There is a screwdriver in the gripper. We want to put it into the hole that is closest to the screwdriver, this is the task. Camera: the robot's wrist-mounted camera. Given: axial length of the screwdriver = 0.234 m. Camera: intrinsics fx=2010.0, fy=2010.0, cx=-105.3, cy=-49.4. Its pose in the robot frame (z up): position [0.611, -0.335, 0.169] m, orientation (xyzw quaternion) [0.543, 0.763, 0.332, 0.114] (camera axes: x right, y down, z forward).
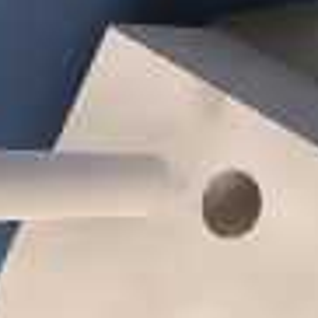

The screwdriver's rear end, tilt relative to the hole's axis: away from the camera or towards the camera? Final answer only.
towards

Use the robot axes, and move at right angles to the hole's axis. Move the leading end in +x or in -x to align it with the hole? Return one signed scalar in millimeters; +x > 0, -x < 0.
+0.3

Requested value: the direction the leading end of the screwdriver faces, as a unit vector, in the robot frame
[0.35, 0.80, -0.49]

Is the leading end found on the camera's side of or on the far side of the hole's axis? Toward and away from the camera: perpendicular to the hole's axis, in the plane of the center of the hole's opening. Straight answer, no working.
far side

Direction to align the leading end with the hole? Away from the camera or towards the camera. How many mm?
towards, 1.8 mm

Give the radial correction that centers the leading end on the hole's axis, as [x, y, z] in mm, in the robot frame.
[0.3, 1.4, 2.8]

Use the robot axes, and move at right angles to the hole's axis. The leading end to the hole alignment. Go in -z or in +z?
+z

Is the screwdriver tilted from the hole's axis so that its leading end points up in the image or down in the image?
down

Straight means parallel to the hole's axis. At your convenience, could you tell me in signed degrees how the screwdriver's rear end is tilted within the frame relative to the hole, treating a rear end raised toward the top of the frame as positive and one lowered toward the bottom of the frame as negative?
+2°
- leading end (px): [181, 183]
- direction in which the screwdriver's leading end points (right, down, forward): [0.50, 0.10, 0.86]
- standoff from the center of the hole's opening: 6.8 mm
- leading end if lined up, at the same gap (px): [200, 207]
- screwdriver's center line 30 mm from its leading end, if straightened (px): [23, 196]
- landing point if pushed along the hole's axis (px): [212, 181]
